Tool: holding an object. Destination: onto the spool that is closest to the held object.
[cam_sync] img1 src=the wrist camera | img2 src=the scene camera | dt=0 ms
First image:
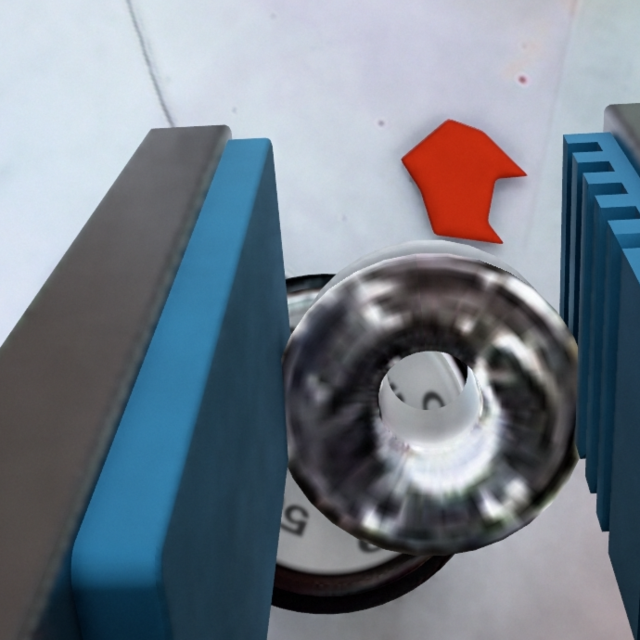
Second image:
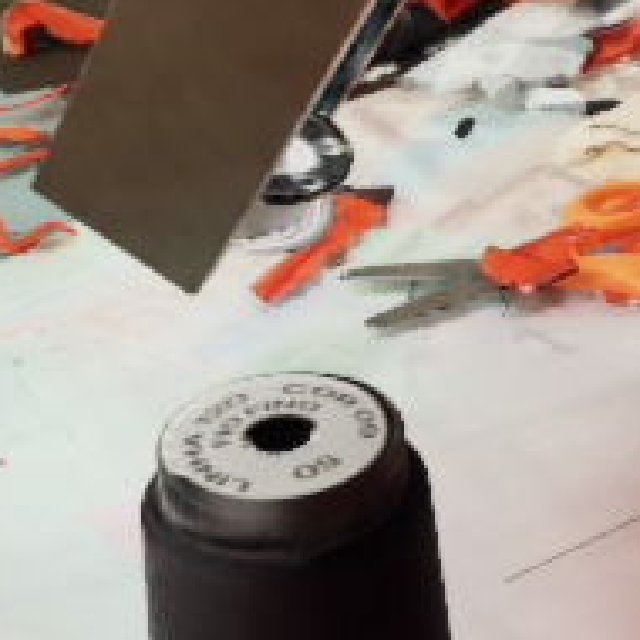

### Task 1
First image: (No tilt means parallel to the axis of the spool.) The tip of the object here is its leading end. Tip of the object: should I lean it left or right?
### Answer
Left.

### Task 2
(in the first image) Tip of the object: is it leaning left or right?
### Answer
Right.

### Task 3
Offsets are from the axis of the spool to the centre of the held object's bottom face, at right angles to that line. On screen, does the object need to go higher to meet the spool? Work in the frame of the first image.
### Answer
No

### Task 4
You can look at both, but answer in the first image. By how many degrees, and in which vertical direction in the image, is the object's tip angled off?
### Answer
20° up

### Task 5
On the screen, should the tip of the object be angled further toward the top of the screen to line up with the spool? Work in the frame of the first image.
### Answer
No

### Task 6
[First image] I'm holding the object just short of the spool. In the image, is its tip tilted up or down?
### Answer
Up

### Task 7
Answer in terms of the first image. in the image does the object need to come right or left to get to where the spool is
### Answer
left
